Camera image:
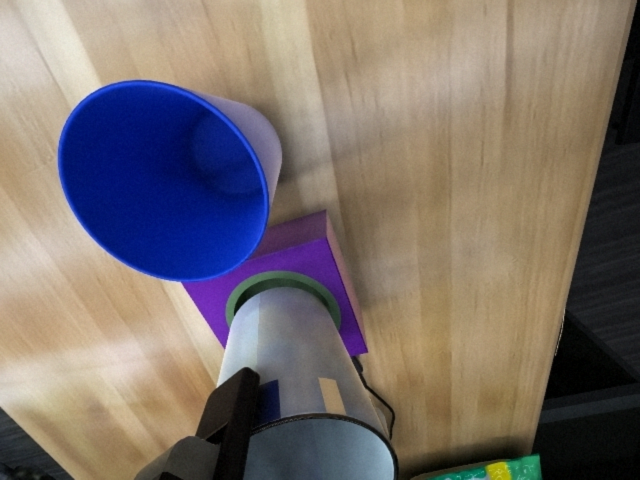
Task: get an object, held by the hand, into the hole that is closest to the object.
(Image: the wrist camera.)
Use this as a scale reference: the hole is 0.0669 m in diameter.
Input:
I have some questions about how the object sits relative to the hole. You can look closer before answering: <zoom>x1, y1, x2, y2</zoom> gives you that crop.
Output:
<zoom>160, 200, 440, 480</zoom>
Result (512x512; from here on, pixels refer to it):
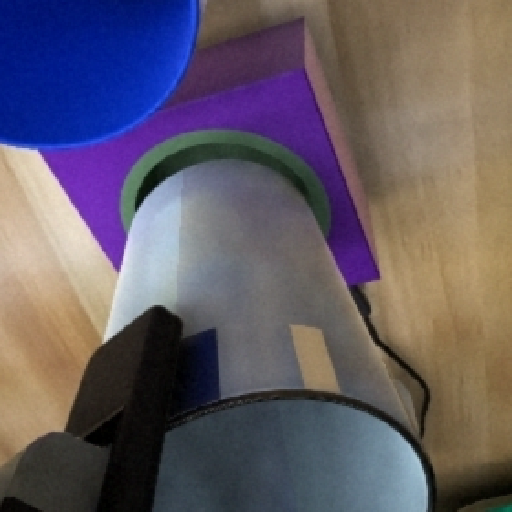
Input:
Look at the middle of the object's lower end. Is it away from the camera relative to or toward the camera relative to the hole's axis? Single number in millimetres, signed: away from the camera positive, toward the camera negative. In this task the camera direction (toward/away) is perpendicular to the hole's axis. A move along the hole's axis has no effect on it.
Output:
1
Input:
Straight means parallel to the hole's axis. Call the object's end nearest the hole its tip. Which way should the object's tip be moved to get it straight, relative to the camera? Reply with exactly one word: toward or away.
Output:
toward
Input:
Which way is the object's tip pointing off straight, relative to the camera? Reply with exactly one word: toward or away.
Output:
away
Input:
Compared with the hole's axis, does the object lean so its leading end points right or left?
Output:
left
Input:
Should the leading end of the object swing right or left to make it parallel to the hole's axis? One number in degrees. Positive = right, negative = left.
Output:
10
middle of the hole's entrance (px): (225, 218)
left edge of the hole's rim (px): (135, 203)
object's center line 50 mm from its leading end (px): (235, 344)
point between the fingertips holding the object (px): (268, 386)
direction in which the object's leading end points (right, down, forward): [-0.18, -0.28, 0.94]
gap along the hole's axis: 9 mm
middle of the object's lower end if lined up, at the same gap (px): (222, 236)
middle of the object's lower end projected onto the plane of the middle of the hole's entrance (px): (226, 220)
